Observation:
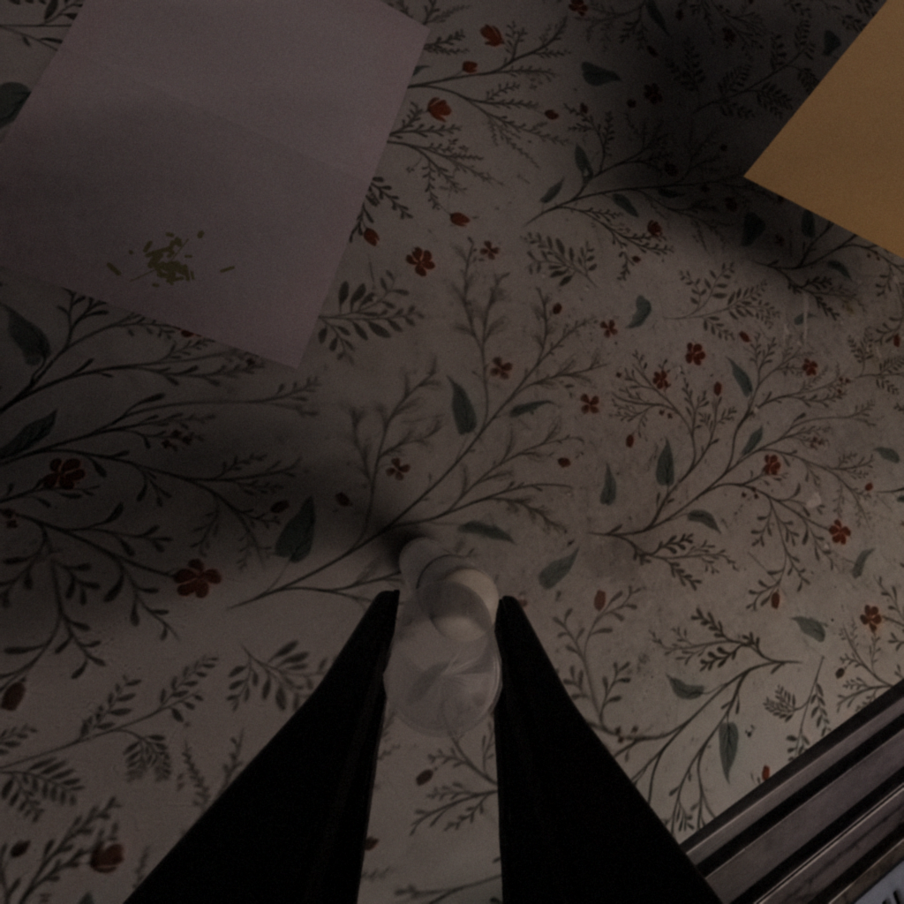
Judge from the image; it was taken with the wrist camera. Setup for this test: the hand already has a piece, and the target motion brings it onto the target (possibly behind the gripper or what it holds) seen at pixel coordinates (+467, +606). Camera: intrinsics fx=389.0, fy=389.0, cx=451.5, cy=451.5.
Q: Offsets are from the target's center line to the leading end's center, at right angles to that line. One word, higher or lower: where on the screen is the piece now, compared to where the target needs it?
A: lower

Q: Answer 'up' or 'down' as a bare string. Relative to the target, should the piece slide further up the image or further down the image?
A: up

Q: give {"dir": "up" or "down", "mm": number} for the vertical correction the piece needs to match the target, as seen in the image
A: {"dir": "up", "mm": 2.0}

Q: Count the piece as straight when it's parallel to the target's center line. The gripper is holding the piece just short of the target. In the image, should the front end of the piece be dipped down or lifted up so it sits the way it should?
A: down

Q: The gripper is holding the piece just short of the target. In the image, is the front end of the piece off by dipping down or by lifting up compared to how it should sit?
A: up

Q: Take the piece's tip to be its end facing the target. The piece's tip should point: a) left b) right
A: a

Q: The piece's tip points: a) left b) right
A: b

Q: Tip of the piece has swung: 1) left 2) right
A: 2

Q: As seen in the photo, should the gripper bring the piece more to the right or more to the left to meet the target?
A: It should bring it more to the right.

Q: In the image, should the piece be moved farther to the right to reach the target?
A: Yes

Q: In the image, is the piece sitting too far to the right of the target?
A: No
